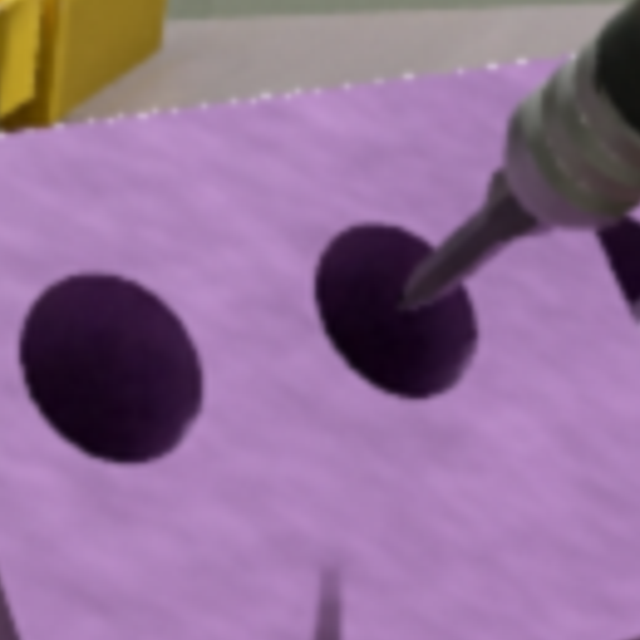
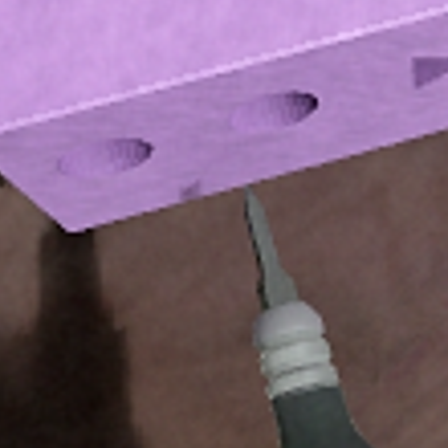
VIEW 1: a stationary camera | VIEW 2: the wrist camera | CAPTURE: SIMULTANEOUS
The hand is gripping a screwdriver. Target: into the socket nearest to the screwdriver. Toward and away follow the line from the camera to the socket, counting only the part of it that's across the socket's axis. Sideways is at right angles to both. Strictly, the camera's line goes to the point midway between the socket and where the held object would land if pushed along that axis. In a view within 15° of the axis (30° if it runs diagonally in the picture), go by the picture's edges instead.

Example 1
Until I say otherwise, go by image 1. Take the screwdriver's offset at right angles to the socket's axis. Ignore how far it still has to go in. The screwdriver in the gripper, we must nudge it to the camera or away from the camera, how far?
Away from the camera, 5.6 mm.
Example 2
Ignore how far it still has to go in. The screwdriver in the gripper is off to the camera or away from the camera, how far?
To the camera, 5.6 mm.
